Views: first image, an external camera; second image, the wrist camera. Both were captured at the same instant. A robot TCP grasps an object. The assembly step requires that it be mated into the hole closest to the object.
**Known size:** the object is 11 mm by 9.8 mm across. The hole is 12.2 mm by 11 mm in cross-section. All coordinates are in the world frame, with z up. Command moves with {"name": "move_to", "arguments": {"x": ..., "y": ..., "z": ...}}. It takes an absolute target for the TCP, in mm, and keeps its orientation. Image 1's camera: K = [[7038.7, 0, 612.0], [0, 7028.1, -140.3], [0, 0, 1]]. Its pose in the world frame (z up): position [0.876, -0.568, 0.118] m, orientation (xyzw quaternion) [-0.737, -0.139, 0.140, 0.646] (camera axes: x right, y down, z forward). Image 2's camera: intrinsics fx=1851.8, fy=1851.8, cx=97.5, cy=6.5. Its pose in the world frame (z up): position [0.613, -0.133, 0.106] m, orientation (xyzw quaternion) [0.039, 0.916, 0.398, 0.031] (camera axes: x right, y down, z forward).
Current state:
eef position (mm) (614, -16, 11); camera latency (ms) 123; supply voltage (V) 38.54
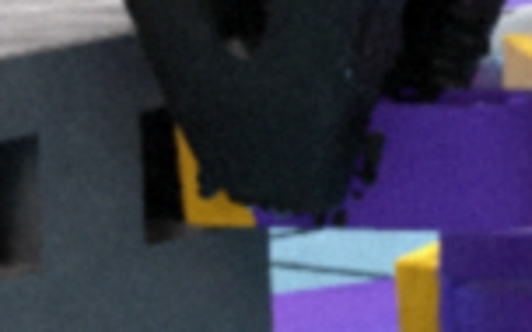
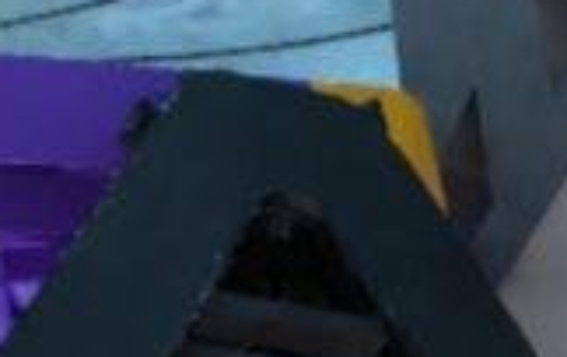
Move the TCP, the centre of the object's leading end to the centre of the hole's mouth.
{"name": "move_to", "arguments": {"x": 611, "y": -13, "z": 9}}
